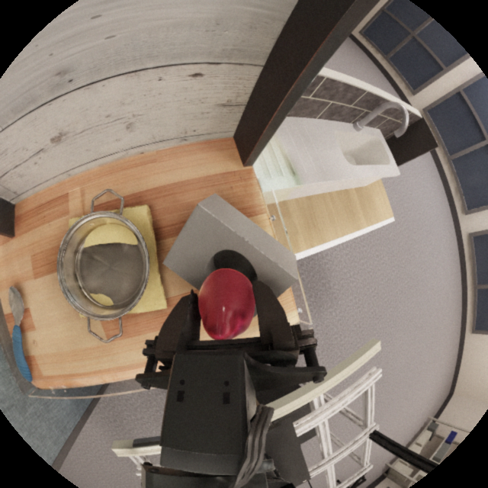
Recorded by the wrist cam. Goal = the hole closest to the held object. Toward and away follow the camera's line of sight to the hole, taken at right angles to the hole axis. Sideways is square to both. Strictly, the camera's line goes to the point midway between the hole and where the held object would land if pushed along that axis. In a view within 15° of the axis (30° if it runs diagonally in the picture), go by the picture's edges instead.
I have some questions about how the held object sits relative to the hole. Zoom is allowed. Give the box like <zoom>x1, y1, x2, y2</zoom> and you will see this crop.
<zoom>160, 220, 300, 360</zoom>
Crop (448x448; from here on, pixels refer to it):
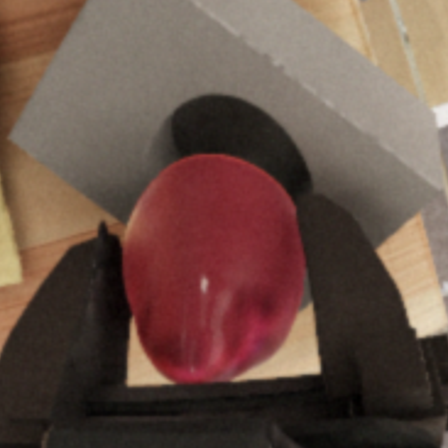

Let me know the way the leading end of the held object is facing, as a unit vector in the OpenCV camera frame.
[-0.03, -0.52, 0.86]

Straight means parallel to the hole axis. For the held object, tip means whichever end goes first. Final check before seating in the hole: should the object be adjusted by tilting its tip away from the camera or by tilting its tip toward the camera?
It should be adjusted by tilting its tip 2.1° away from the camera.

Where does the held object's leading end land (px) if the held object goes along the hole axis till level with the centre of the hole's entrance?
(225, 201)

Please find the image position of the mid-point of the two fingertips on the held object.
(212, 254)

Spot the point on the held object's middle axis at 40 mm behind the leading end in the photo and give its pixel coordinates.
(208, 372)

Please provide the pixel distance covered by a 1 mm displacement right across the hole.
4.2

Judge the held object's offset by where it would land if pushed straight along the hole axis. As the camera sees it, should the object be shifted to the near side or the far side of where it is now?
the near side

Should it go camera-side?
Yes.

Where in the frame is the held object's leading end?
(214, 227)

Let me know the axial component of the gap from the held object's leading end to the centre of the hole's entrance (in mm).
11 mm

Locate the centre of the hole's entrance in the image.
(224, 180)
